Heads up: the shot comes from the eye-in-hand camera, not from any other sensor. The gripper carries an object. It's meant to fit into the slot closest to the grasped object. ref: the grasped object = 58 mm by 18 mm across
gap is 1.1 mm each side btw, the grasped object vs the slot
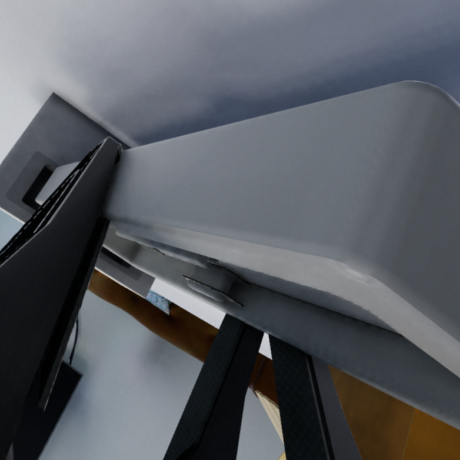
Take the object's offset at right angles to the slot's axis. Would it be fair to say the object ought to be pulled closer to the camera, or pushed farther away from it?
pulled

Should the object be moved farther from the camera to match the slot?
No

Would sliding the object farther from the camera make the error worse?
Yes

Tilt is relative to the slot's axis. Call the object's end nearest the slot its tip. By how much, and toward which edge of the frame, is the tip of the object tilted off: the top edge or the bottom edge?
1.5° toward the top edge

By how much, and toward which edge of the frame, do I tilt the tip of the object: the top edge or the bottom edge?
1.5° toward the bottom edge
